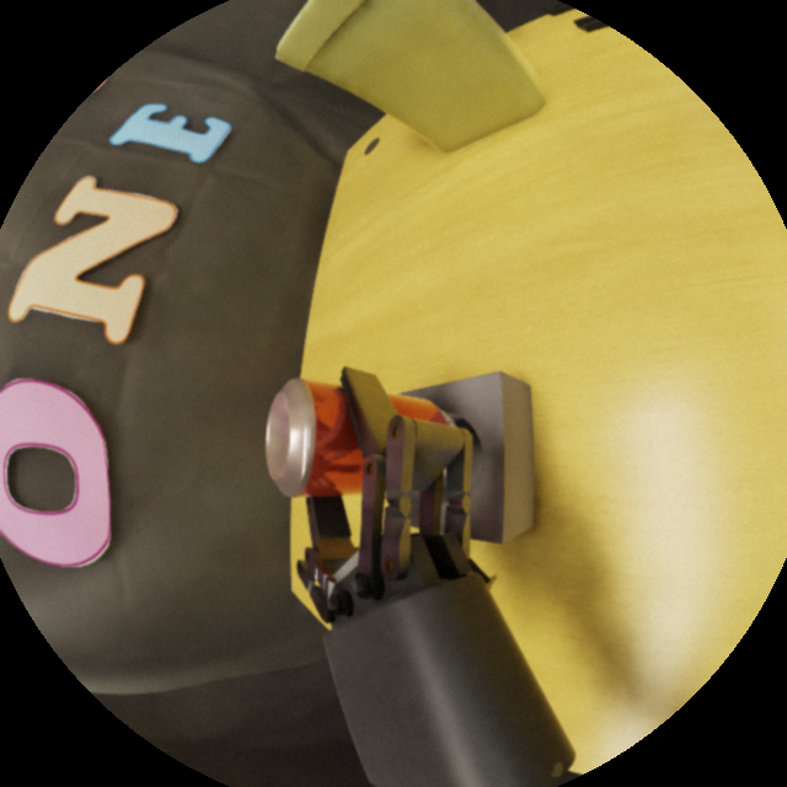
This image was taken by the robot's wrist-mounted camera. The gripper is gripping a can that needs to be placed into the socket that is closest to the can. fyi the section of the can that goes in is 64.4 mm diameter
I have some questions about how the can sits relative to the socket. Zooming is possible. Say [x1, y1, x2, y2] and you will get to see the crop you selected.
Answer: [220, 300, 520, 600]
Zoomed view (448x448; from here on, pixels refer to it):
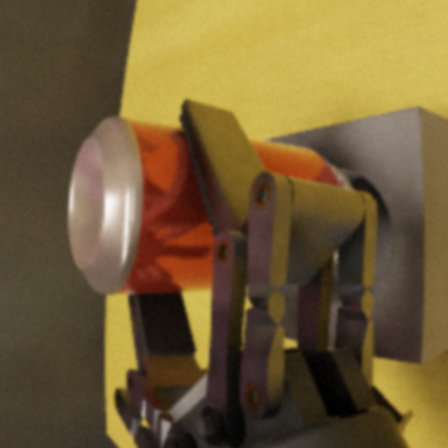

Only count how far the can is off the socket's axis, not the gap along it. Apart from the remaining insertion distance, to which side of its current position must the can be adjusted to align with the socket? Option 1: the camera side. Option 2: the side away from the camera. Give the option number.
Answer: 1

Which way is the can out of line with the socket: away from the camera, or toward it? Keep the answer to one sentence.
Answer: It is out of line away from the camera.

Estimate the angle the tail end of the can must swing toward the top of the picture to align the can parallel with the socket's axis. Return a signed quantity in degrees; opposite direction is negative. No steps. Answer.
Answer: 0
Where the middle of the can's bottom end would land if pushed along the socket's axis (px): (321, 215)
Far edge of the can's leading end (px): (281, 215)
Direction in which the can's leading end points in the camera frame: [0.79, 0.14, 0.60]
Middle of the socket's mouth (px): (333, 237)
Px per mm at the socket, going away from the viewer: 1.6
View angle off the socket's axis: 39°
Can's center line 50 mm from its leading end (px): (233, 212)
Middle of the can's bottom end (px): (316, 215)

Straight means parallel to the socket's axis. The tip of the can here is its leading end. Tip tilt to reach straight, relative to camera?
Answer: 4° away from the camera.
